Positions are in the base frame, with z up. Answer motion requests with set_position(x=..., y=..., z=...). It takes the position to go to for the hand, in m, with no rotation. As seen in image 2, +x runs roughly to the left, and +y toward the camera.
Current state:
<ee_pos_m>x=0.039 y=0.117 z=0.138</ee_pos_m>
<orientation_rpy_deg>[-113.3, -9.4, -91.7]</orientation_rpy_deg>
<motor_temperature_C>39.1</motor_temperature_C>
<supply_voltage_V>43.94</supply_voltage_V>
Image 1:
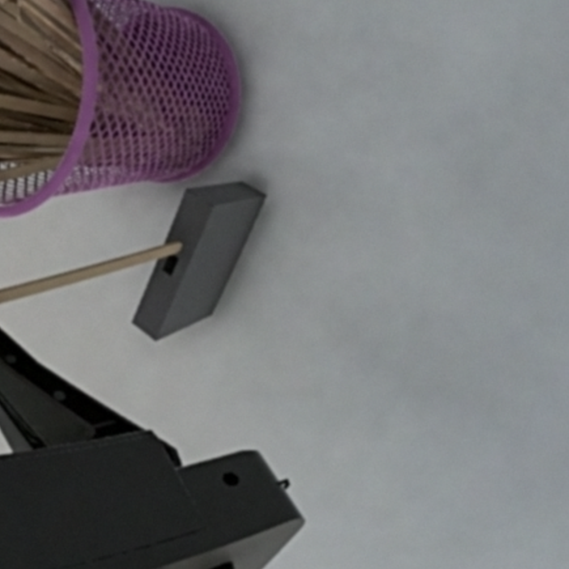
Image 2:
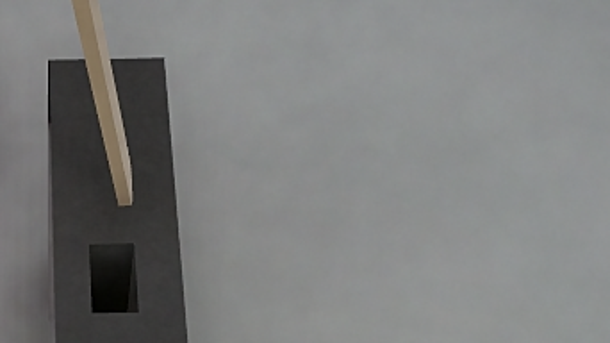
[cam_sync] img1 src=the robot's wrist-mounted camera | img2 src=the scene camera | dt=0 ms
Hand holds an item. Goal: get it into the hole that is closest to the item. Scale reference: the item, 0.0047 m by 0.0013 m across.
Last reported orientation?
[-113.3, -9.4, -91.7]
